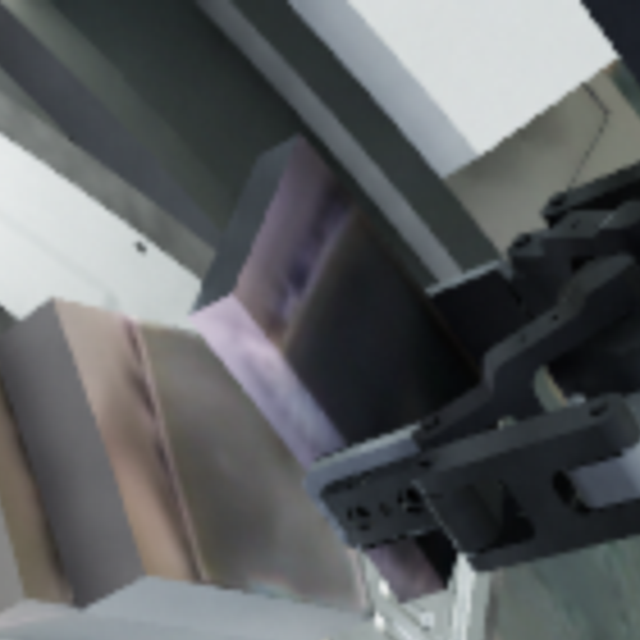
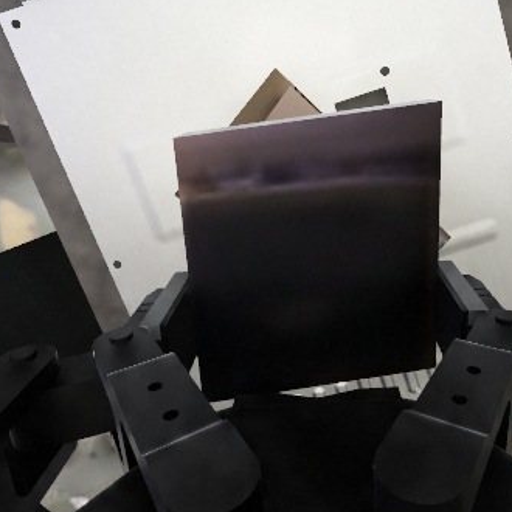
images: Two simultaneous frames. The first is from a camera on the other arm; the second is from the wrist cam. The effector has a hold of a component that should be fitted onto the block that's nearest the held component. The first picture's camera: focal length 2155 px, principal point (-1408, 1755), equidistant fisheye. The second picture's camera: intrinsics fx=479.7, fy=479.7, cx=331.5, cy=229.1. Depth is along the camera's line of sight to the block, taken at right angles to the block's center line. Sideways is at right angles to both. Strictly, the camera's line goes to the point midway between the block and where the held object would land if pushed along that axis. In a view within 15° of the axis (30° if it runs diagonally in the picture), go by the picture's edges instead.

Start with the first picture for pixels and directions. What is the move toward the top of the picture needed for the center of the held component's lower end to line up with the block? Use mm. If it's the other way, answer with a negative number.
-5
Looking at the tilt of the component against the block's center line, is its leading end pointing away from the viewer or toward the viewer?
toward
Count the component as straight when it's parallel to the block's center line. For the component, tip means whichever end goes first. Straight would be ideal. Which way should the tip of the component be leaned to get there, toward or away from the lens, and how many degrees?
Away from the lens, 2°
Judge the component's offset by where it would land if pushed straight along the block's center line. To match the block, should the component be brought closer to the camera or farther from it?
Farther
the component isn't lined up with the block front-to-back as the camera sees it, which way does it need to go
back, away from the camera
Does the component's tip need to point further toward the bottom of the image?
Yes
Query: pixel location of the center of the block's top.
(223, 459)
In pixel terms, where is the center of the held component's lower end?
(333, 372)
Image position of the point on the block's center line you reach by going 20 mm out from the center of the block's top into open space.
(271, 432)
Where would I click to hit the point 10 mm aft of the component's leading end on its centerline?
(362, 360)
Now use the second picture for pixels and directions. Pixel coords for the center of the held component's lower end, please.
(312, 247)
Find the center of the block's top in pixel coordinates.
(313, 229)
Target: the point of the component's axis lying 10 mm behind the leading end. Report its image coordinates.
(312, 258)
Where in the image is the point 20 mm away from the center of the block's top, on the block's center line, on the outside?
(313, 240)
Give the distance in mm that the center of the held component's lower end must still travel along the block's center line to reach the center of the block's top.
51 mm
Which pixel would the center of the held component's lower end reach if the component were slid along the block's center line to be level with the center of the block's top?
(312, 218)
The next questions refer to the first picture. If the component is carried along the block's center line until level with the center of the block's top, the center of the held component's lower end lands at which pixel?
(210, 444)
